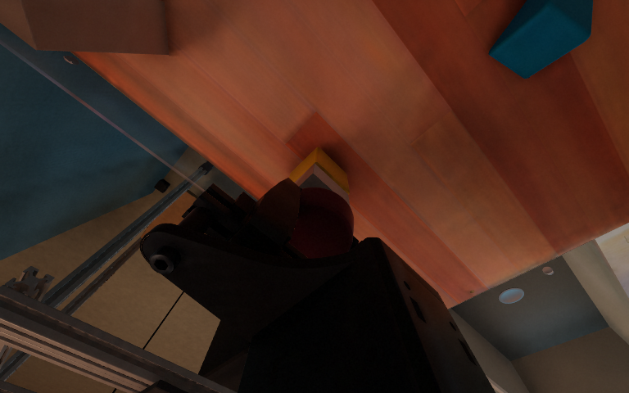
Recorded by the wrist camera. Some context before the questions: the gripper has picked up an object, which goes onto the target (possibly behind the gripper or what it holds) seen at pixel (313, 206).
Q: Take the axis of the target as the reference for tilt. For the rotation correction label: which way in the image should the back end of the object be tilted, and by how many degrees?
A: Right, 2.7°
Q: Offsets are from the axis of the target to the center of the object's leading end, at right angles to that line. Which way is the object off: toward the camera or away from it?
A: Away from the camera, 3 mm.
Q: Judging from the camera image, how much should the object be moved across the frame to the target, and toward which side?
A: 2 mm toward the left
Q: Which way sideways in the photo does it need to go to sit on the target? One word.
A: left
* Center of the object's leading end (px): (315, 219)
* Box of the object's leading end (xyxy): [278, 186, 353, 248]
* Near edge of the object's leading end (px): (318, 186)
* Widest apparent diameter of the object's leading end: 75 px
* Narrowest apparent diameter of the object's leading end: 62 px
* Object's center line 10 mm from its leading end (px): (313, 231)
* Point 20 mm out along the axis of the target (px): (311, 227)
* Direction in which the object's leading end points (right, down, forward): [0.10, -0.49, 0.87]
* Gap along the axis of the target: 0.008 m
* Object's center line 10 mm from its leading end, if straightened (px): (314, 231)
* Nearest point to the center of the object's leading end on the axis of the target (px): (312, 214)
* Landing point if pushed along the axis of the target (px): (316, 211)
